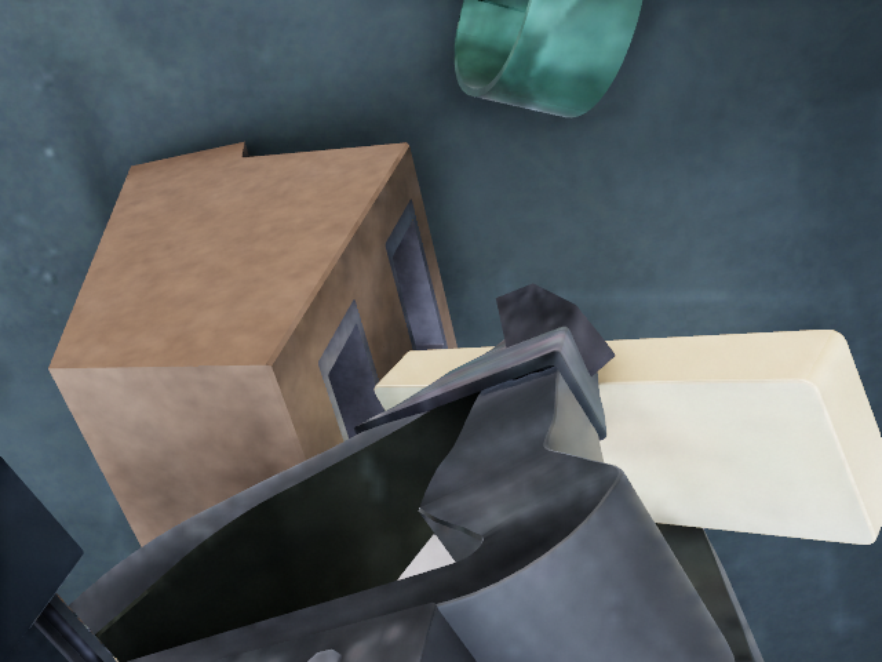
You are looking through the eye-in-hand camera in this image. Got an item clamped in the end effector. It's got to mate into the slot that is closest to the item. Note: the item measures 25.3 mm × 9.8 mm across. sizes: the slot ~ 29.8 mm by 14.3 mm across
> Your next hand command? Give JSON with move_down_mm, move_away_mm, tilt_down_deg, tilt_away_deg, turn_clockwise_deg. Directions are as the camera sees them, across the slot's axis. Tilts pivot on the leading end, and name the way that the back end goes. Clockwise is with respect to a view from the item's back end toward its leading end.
{"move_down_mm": -1.1, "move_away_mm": -7.1, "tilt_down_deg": -1, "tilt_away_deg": 27, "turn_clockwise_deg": 0}

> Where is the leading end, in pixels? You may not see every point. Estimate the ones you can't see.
[422, 426]

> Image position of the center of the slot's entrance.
[365, 419]

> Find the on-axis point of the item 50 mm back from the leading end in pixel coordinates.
[674, 433]

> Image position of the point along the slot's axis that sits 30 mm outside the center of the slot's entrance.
[541, 420]

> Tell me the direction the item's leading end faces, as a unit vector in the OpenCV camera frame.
[-0.70, 0.05, 0.72]

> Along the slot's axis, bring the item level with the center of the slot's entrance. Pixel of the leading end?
[381, 426]

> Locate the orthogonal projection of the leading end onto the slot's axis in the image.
[407, 420]

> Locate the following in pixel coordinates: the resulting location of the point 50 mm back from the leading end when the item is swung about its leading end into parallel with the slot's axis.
[724, 427]

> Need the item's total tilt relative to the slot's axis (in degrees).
28°
